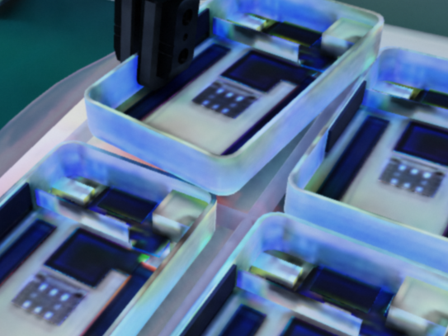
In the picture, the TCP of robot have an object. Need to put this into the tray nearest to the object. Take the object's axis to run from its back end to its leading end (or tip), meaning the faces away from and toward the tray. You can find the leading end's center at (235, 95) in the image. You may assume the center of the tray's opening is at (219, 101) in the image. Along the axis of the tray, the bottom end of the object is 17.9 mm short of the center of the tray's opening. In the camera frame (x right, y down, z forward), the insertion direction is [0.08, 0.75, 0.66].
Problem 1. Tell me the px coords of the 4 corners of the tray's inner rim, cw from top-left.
(64, 148), (199, 18), (361, 58), (247, 213)

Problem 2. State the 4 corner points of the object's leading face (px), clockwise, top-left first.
(84, 134), (242, 13), (381, 57), (227, 203)

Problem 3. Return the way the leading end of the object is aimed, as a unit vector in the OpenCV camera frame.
[0.13, 0.73, 0.67]

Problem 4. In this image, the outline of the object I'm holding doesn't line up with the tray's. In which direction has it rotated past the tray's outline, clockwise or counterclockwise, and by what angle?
Clockwise, 9°.

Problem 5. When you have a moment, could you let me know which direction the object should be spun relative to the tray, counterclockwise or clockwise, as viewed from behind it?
Counterclockwise

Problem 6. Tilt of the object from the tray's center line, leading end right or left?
right

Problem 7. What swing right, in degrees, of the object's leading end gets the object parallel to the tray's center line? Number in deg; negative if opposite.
-2

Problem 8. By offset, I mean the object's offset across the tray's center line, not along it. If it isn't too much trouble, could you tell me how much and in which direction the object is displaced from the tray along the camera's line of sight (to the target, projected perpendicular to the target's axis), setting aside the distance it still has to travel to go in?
21.3 mm toward the camera

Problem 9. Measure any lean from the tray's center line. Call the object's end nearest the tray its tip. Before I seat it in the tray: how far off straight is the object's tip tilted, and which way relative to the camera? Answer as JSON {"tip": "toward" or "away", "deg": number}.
{"tip": "away", "deg": 2}

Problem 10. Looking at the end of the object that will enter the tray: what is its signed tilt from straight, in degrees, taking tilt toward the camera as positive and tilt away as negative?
-2°

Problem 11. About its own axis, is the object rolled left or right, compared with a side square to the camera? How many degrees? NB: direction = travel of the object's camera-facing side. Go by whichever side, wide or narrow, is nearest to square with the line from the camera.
left, 34°

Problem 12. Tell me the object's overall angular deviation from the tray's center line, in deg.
3°
